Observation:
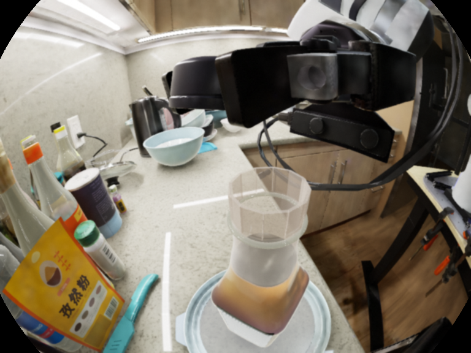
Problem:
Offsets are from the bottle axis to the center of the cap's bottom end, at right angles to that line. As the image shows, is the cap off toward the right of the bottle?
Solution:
No
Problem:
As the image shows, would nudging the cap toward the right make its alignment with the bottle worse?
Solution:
No
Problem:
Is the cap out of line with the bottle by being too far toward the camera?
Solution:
No
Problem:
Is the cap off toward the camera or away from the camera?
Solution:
away from the camera
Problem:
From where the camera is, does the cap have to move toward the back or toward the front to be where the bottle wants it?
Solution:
front
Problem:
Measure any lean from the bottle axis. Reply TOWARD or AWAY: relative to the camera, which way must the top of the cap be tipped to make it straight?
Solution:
TOWARD
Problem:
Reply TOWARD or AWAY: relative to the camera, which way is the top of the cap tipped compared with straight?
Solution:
AWAY
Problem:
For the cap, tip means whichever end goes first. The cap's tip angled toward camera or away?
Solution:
toward
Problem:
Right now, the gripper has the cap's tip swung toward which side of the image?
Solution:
Left
